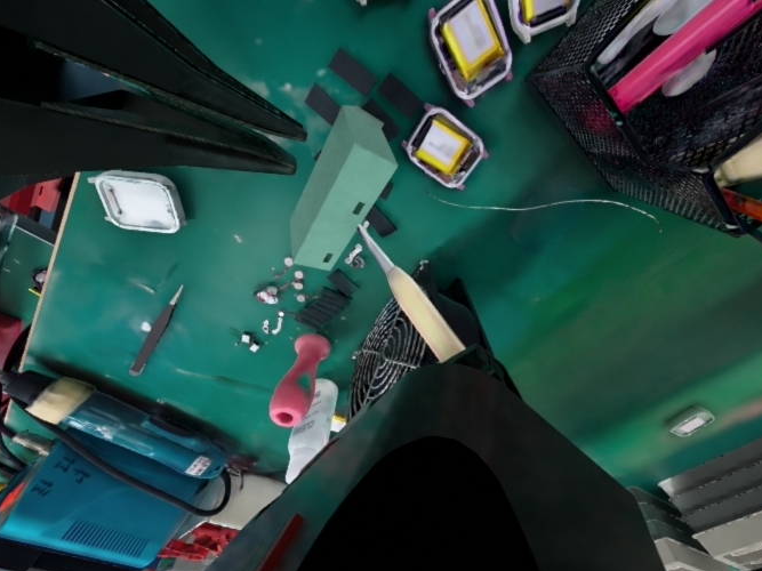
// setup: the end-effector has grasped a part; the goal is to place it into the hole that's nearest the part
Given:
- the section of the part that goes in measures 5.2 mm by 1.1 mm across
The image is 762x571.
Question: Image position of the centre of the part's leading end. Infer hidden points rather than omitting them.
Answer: (358, 226)
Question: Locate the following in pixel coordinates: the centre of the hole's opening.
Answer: (358, 208)
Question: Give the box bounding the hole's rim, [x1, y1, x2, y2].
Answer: [351, 201, 365, 215]
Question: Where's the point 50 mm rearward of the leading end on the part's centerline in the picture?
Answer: (416, 304)
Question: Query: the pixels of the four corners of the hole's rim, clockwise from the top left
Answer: (359, 201), (365, 203), (358, 215), (351, 213)
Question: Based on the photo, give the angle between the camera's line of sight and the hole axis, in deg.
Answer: 39°
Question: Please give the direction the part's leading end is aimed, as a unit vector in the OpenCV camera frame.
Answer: [-0.54, -0.71, 0.44]
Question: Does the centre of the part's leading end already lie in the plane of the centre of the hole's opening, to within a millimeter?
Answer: No
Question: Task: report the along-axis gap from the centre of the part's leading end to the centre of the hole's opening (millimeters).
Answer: 4.6 mm
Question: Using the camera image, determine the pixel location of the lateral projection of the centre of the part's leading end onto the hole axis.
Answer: (360, 214)
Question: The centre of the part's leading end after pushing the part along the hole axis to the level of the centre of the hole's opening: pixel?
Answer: (356, 219)
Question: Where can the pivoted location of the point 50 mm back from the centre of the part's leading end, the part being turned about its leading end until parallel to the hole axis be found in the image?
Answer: (381, 314)
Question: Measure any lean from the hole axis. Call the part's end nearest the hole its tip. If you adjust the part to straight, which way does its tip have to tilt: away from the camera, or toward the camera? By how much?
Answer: Away from the camera, 5 degrees
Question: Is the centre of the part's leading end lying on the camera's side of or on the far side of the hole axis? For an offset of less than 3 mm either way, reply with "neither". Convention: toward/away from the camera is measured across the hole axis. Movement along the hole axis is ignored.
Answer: Far side
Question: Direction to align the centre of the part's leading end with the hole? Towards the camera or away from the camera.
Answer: Towards
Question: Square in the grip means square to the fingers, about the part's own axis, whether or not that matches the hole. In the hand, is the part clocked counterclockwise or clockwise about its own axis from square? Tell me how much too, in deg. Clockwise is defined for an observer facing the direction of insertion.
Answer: Unclear from this view: somewhere between 6° clockwise and 24° counterclockwise. I'd look again from closer, or from another side.
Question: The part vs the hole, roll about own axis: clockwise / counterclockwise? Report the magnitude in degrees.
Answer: Can't tell exactly from this view: somewhere between 28° clockwise and 2° counterclockwise. A closer look or another angle would help.
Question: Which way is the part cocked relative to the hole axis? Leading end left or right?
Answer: Left
